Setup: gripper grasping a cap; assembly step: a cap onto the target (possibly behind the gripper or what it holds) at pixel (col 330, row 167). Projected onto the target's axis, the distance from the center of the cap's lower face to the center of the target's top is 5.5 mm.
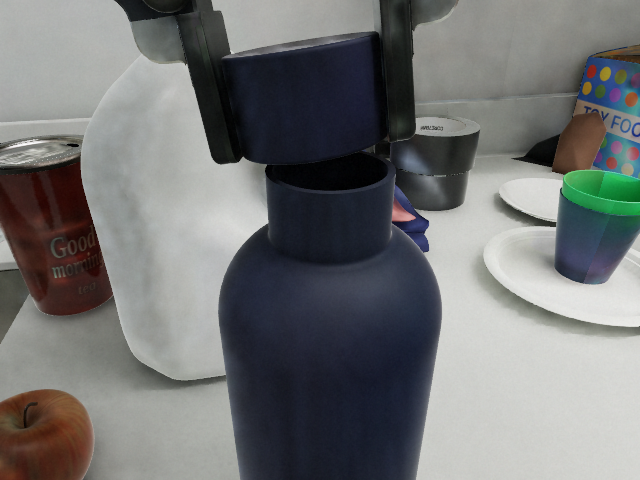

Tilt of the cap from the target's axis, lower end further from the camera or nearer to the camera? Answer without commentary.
nearer
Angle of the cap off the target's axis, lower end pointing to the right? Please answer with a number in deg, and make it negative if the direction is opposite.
8
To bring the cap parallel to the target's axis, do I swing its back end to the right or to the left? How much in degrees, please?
8 degrees right
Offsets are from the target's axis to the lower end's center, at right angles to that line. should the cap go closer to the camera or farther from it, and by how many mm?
closer to the camera, 6 mm
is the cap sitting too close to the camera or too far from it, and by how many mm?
too far from the camera, 6 mm
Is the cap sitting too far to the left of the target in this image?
Yes
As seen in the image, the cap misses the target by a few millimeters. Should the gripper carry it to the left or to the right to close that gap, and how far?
To the right, 4 mm
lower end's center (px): (315, 141)
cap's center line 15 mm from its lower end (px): (306, 88)
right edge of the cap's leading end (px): (389, 131)
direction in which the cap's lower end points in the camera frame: [0.15, 0.89, 0.44]
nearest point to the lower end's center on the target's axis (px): (330, 148)
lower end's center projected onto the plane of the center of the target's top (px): (315, 160)
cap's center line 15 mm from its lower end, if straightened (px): (314, 87)
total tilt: 9 degrees
